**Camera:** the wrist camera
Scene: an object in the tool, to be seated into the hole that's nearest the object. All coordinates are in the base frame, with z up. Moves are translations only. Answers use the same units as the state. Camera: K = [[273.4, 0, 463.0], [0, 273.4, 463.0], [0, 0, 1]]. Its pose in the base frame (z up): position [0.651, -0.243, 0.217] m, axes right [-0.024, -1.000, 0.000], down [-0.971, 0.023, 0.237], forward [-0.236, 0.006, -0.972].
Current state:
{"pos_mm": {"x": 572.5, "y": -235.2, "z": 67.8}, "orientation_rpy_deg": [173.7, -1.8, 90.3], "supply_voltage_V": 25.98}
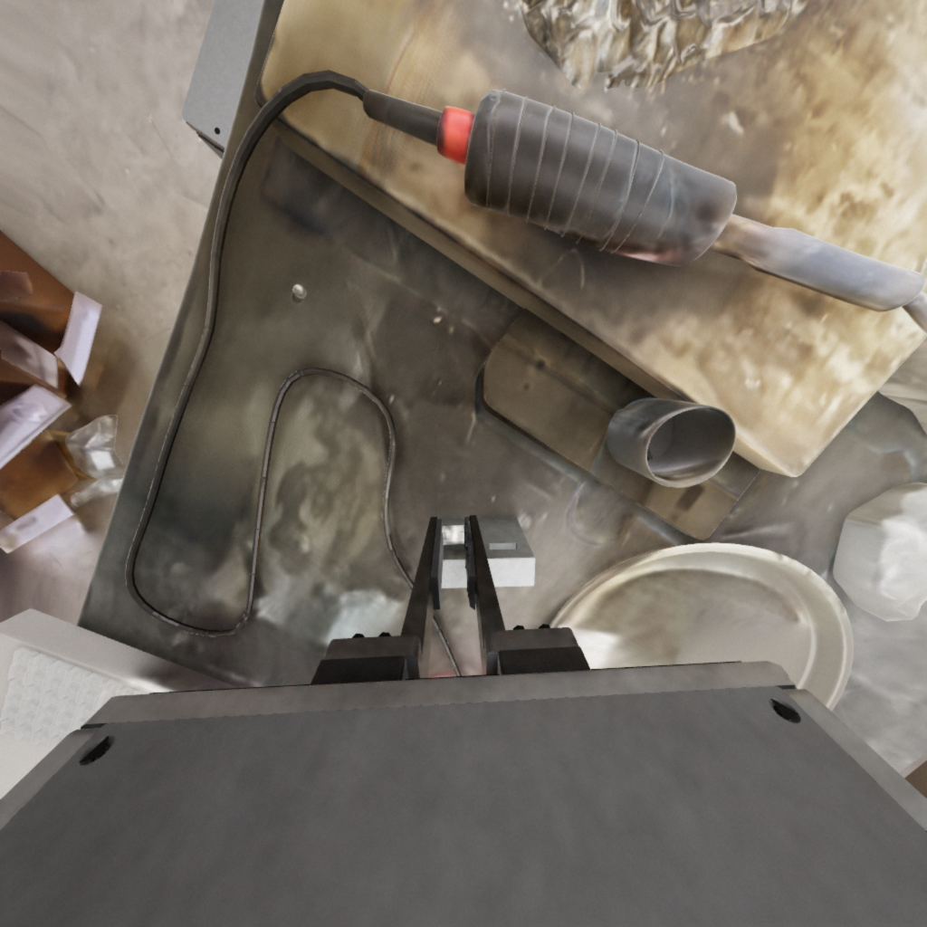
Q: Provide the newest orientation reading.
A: [173.7, -1.8, 90.3]
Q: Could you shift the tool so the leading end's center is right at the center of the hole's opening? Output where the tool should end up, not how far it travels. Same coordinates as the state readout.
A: {"x": 565.2, "y": -235.5, "z": 61.5}
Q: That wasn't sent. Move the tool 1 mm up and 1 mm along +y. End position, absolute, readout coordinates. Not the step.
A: {"x": 572.5, "y": -234.2, "z": 68.8}
